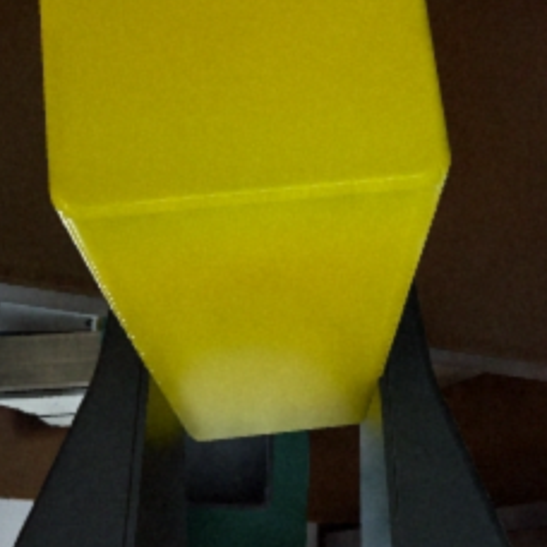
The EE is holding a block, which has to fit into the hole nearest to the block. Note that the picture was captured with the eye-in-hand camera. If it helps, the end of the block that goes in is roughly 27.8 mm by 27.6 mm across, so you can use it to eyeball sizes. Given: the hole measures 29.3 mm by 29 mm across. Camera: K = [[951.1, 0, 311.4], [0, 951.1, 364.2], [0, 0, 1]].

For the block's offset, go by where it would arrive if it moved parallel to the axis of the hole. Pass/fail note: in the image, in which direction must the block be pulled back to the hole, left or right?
Left

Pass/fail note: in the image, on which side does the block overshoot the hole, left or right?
Right

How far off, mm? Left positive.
-11.8 mm

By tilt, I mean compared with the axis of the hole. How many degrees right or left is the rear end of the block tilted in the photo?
3° left.

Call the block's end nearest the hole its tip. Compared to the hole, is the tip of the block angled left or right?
Right.

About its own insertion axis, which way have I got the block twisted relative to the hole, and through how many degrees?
Counterclockwise, through 8 degrees.

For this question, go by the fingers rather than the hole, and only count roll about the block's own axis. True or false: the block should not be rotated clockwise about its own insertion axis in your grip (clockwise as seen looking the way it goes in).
False

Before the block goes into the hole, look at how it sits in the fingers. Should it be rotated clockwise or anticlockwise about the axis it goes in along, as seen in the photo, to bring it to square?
It should be rotated clockwise.
